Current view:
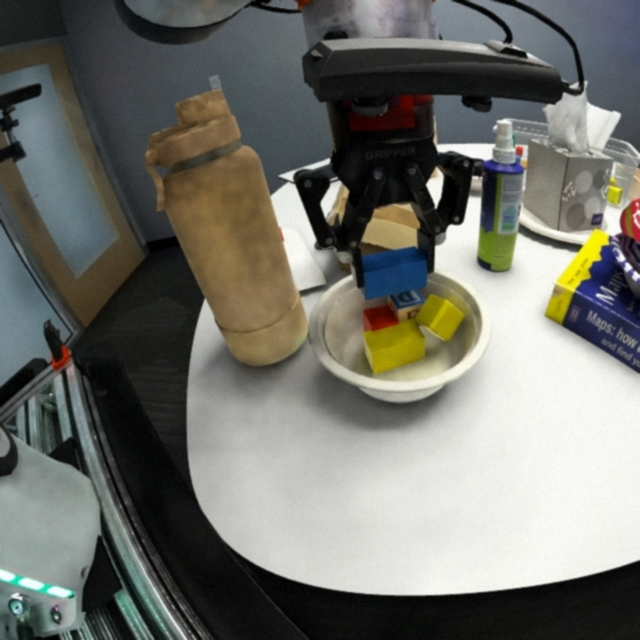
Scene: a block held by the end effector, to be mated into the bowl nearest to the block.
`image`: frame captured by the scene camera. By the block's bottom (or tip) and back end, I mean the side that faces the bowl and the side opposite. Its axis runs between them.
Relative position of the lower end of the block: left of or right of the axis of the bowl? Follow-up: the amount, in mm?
left, 5.6 mm

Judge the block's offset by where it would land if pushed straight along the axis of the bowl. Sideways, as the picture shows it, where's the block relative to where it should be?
Too far left

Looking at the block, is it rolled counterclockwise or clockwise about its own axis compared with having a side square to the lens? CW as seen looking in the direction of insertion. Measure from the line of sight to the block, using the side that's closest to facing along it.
counterclockwise

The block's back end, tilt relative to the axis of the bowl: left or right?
right

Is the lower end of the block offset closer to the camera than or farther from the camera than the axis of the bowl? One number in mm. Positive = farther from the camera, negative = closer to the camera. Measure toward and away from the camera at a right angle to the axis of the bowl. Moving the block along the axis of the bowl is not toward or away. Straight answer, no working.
36.6
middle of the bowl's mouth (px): [399, 314]
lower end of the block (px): [391, 285]
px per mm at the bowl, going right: 1.2
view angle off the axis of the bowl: 49 deg
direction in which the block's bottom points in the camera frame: [0.14, 0.75, 0.64]
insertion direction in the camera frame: [0.19, 0.74, 0.65]
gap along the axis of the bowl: 3.1 mm
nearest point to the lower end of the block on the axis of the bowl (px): [399, 311]
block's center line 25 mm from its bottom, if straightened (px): [389, 262]
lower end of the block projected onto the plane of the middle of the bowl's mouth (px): [391, 288]
